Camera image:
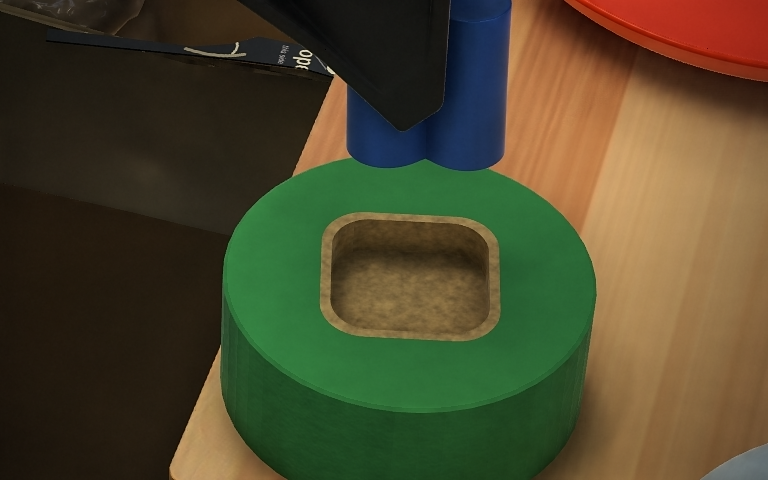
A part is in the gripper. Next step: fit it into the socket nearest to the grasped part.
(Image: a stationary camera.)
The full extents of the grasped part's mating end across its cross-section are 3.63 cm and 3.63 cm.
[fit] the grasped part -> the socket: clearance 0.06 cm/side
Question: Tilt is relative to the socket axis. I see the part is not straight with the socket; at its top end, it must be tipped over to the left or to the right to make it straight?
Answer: It must be tipped to the right.
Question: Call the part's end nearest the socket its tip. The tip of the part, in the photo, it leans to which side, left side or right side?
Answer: right
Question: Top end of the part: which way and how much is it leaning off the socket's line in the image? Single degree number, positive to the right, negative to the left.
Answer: -3°
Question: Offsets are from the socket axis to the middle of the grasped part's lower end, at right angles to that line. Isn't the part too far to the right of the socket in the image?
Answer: Yes
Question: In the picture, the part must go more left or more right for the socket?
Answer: More left
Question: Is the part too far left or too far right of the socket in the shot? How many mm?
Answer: Right, 0.9 mm
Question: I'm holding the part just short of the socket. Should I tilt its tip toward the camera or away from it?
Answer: Away from the camera.
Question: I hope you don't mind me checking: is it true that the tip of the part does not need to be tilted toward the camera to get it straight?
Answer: Yes
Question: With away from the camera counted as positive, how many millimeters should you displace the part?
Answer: -11.5 mm
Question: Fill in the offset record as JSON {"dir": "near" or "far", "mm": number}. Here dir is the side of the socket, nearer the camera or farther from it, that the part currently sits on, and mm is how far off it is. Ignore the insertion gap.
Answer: {"dir": "far", "mm": 11.5}
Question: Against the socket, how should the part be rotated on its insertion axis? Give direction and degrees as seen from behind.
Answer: Anticlockwise 2°
